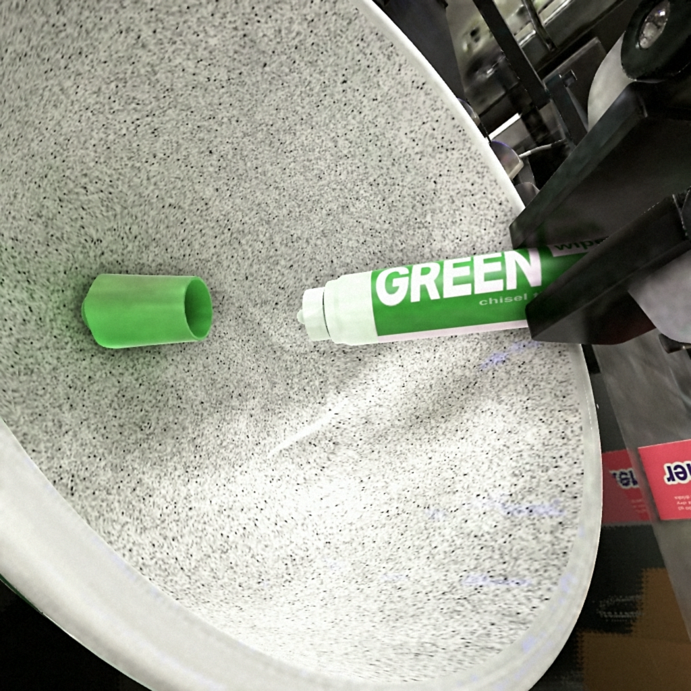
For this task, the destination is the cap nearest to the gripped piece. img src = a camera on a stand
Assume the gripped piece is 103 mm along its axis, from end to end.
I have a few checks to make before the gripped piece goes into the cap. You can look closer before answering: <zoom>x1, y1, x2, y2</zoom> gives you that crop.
<zoom>120, 160, 480, 520</zoom>
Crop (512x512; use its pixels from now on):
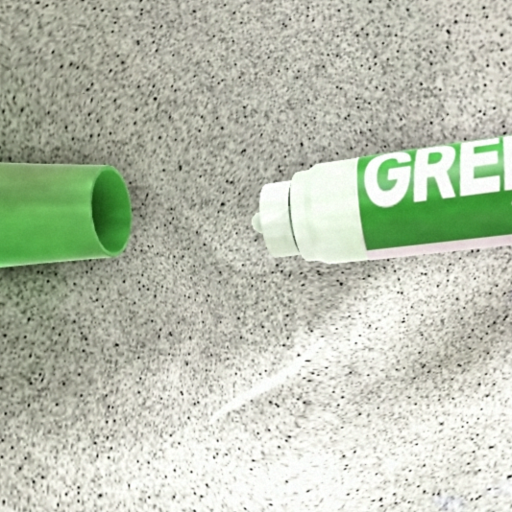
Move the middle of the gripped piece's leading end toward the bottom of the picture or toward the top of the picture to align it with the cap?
Up
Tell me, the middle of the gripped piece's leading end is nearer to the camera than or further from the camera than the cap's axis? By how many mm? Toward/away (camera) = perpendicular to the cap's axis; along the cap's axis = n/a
Further, 8 mm
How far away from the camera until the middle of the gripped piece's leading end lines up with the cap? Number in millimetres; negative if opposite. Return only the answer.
-8
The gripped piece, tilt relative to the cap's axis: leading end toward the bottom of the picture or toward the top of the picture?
Down
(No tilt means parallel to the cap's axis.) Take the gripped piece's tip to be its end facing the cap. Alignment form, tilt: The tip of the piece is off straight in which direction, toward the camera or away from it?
The tip is off straight by 6° away from the camera.
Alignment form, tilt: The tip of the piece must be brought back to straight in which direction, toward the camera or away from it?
The tip must be brought back 6° toward the camera.
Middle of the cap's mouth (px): (112, 211)
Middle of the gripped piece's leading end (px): (252, 223)
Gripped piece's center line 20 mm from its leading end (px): (360, 209)
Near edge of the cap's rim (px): (91, 211)
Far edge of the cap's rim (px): (130, 211)
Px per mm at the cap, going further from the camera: 2.7
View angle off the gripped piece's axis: 72°
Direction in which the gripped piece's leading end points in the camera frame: [-0.97, 0.11, 0.21]
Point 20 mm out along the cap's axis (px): (225, 207)
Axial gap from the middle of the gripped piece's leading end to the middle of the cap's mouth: 23 mm
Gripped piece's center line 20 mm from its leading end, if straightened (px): (362, 220)
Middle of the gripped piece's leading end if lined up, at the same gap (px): (241, 206)
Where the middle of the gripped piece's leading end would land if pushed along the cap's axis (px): (132, 227)
